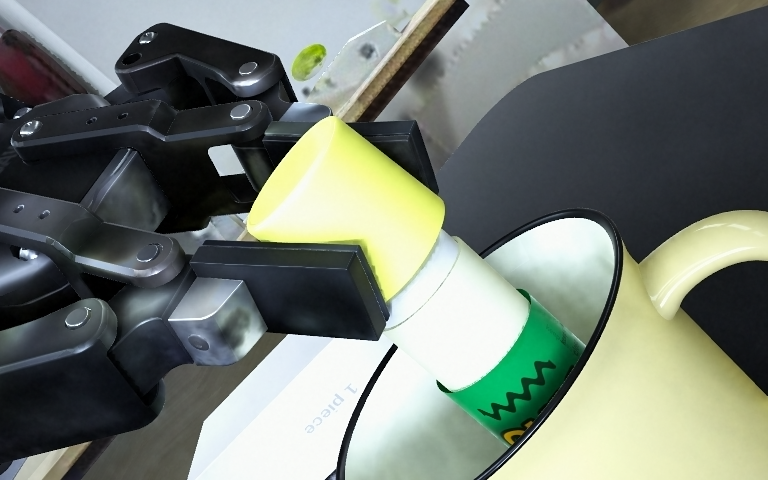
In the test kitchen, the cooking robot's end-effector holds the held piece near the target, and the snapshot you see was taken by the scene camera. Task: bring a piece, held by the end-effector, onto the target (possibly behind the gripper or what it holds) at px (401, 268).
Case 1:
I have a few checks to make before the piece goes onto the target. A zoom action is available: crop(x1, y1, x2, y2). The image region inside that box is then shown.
crop(240, 50, 490, 300)
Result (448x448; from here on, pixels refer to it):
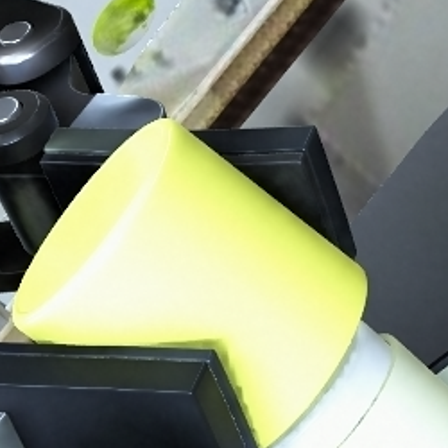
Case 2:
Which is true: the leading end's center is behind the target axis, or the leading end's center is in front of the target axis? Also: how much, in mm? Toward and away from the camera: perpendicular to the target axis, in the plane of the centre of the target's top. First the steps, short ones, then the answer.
Leading end at (282,365), target at (289,391)
Gap along the axis ≈ 3.3 mm
Pushed straight on, it lands at (302,382)
Its miss has a component of 4.0 px toward the viewer
Scale that way ≈ 2.32 px/mm
Offset = 4.0 / 2.32 = 1.7 mm
Answer: in front, 1.7 mm
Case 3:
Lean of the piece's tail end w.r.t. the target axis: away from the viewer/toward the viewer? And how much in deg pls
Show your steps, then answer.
If it were straight, the piece would be seen about 75° from end-on
It's seen about 70° from end-on
Its tail end leans 75 - 70 = 5° toward the viewer, so its leading end points away from the viewer
Answer: toward, 5 deg
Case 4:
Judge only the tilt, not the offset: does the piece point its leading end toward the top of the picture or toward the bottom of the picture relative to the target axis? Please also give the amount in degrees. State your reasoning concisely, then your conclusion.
Leading end at (282,365)
20 mm back along its center line: (153,267)
If it were straight, that would be at (158,256)
The difference has a component of 11.6 px toward the bottom of the picture
At about 8.56 px/mm, that's 11.6 / 8.56 = 1.4 mm
Its tail end leans asin(1.4 / 20) = 4° that way, so its leading end points toward the top of the picture
Answer: up, 4 deg
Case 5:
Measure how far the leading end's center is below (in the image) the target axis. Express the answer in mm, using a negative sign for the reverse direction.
-1.9
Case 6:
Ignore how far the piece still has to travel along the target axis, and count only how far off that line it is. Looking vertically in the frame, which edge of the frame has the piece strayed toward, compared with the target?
The top edge
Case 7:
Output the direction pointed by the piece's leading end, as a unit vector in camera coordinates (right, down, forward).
[0.75, 0.57, 0.32]
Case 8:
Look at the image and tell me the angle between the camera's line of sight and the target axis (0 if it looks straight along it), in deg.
74 deg
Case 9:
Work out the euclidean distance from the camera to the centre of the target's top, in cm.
19.3 cm
